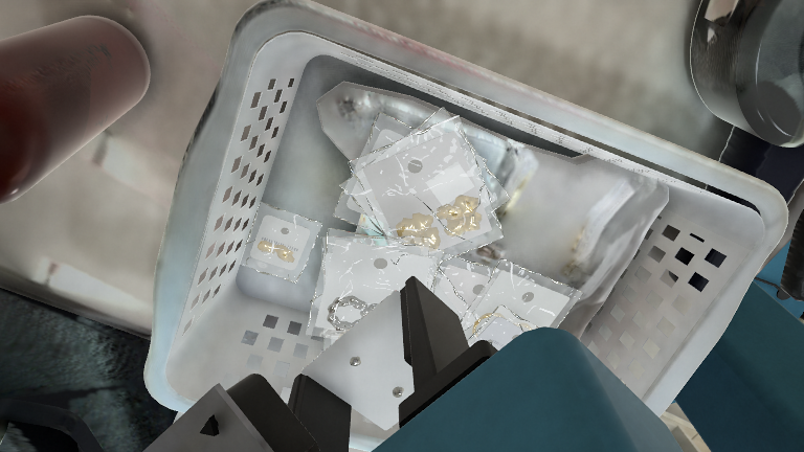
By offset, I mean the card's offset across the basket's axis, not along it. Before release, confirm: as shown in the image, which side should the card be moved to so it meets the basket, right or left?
Right
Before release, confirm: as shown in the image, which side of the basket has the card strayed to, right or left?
Left
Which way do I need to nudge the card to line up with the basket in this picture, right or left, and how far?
Right, 32 mm
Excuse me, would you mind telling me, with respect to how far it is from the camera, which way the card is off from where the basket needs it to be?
Too near the camera
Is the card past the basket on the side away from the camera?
No
